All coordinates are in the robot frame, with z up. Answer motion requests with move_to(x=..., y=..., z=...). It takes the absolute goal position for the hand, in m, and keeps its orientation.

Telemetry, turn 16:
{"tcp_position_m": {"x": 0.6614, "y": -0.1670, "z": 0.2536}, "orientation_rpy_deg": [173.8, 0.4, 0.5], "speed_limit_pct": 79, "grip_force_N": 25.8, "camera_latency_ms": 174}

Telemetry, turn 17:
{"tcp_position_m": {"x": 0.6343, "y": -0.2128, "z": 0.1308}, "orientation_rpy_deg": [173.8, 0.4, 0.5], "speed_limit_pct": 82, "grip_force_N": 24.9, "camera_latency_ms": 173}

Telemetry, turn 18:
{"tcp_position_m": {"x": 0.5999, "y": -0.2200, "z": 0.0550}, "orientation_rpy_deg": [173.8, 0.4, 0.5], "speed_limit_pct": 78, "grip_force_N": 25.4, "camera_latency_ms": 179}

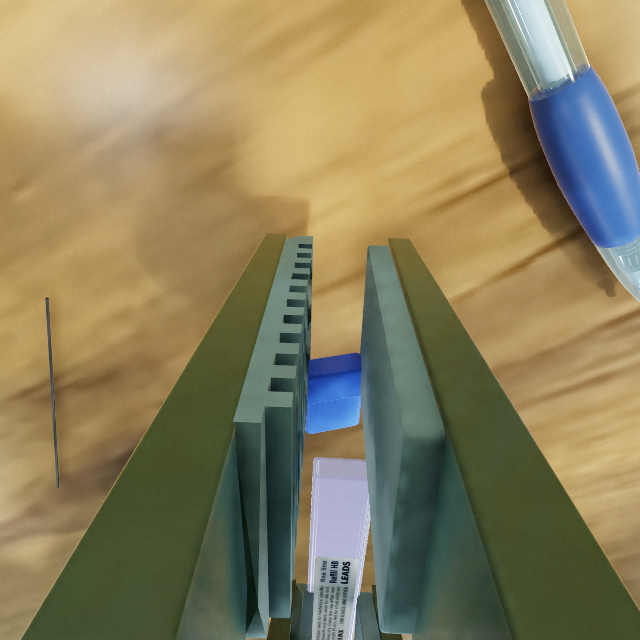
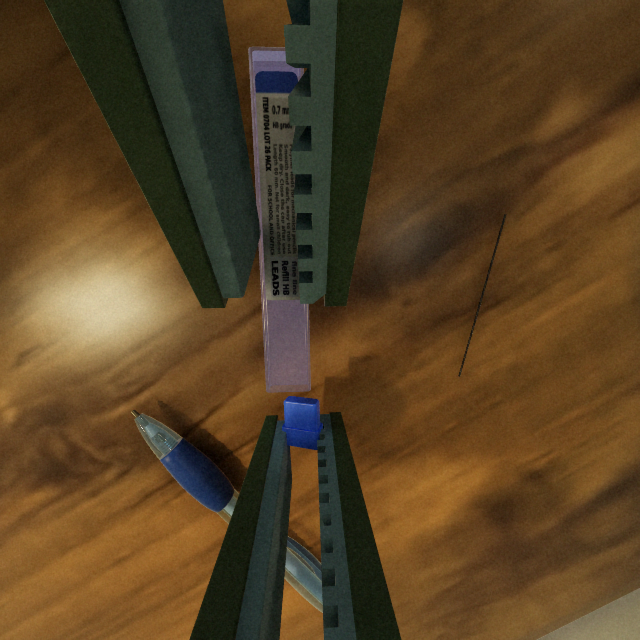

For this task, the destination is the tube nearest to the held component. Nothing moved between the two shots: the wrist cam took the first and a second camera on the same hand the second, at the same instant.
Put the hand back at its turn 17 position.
move_to(x=0.6343, y=-0.2128, z=0.1308)
